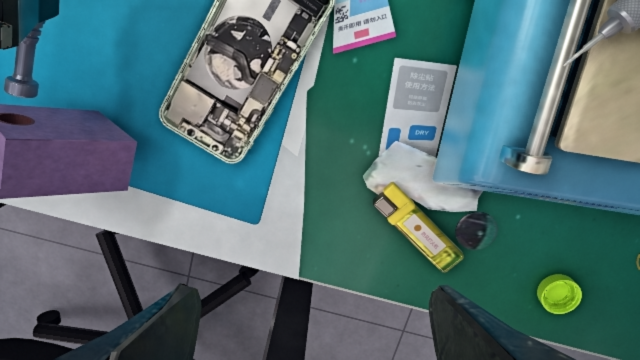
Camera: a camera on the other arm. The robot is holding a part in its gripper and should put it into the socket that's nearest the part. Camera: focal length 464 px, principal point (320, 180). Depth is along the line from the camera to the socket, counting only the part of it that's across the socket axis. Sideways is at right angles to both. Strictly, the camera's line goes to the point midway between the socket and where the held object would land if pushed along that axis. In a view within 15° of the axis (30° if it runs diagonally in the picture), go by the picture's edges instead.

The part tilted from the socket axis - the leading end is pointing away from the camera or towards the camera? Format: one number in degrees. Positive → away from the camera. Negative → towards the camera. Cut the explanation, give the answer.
-0.1
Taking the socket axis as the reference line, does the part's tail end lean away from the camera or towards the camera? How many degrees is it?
away, 0.1°
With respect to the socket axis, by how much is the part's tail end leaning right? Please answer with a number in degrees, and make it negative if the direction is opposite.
0.1
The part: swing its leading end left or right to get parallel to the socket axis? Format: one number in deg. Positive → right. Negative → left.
0.1
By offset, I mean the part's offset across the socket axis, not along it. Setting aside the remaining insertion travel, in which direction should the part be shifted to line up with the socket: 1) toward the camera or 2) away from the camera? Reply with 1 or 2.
2
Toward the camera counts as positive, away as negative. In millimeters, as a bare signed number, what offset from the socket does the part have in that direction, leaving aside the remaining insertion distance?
3.5
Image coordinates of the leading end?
(20, 93)
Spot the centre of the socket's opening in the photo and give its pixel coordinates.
(14, 119)
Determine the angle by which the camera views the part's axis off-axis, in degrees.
73.8°
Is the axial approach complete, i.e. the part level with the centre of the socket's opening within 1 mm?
no
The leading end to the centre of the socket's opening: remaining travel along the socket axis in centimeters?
1.78 cm
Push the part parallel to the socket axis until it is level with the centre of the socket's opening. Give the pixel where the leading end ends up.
(17, 121)
